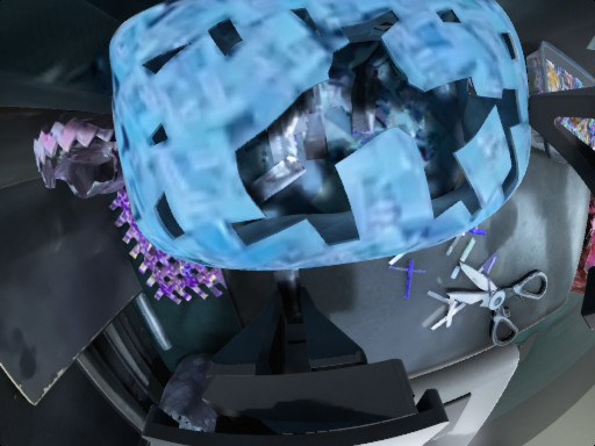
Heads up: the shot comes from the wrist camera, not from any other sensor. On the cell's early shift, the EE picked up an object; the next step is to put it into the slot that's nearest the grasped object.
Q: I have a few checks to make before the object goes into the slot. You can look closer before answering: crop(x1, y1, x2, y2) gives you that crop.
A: crop(240, 240, 360, 360)
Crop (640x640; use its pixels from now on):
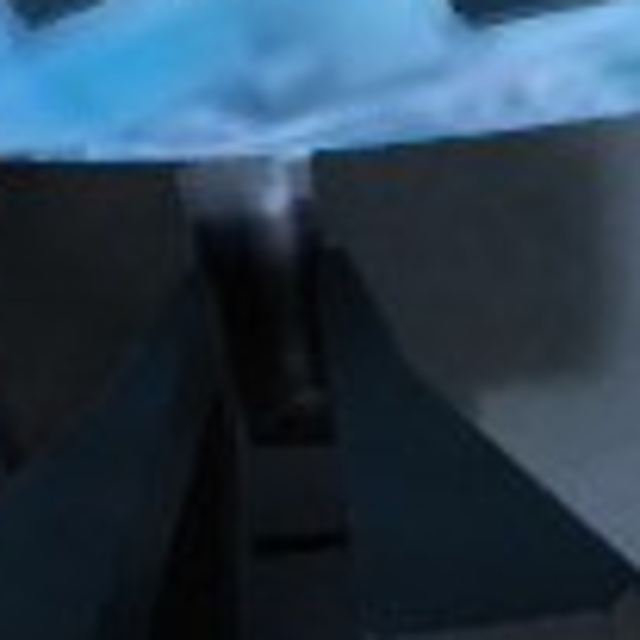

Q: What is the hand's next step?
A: Tilt the object's rear end 19.5 degrees farther from the camera, pivoting on its leading end. Shift the object 10.3 mm closer to the camera. Then push it straight in.
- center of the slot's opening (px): (317, 542)
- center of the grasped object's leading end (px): (303, 444)
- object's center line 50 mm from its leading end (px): (256, 201)
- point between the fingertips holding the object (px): (273, 293)
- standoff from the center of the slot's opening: 8.7 mm
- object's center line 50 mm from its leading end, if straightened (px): (252, 111)
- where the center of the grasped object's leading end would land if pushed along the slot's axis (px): (311, 492)
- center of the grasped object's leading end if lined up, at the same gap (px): (310, 493)
